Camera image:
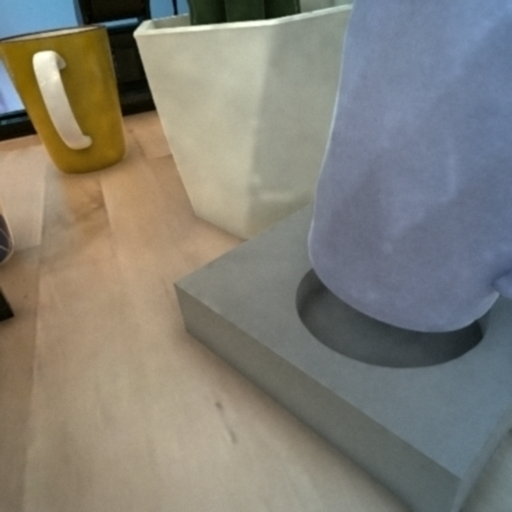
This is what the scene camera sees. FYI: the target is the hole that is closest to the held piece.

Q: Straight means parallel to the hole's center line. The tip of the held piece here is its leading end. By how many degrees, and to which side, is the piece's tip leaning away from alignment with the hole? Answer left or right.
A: 16 degrees, left
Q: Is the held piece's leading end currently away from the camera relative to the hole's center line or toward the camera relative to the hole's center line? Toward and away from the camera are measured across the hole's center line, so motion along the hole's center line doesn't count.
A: away
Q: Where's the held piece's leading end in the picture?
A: (393,268)
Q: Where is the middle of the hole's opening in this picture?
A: (387,297)
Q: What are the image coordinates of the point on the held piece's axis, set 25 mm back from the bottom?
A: (417,213)
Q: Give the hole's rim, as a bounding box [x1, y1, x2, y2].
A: [295, 247, 489, 367]
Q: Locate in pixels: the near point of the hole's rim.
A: (381,366)
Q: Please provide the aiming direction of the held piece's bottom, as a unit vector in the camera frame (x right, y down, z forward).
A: [-0.17, 0.80, 0.57]
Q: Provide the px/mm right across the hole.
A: 2.7
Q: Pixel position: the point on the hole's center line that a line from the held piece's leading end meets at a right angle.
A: (389,277)
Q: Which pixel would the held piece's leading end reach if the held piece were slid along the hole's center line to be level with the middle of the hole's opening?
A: (391,287)
